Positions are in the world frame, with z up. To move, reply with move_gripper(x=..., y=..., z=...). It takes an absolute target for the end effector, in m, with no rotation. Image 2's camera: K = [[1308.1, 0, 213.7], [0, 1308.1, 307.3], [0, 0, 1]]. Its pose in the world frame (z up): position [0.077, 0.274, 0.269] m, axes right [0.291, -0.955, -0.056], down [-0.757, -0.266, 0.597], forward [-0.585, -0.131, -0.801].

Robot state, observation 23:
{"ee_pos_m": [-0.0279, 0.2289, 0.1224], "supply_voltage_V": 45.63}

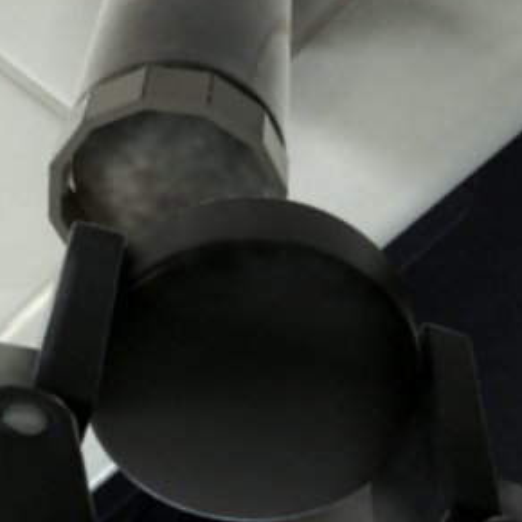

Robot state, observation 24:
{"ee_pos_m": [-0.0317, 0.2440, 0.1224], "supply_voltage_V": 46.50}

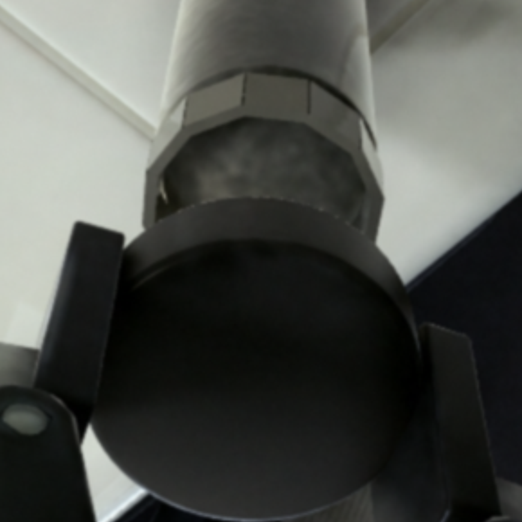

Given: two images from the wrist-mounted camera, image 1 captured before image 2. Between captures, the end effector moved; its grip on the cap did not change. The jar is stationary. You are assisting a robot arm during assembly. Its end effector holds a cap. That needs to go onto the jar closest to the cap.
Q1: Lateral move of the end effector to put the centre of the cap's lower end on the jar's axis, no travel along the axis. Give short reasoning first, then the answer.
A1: Now at [-0.0317, 0.2440, 0.1224]
Move by [-0.0017, -0.0011, 0.0000]
x: -0.0317 - 0.0017 = -0.0334
y: 0.2440 - 0.0011 = 0.2429
z: 0.1224 + 0.0000 = 0.1224
=> move_gripper(x=-0.0334, y=0.2429, z=0.1224)
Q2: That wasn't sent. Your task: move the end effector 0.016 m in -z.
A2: move_gripper(x=-0.0317, y=0.2440, z=0.1064)
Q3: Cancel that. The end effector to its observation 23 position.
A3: move_gripper(x=-0.0279, y=0.2289, z=0.1224)
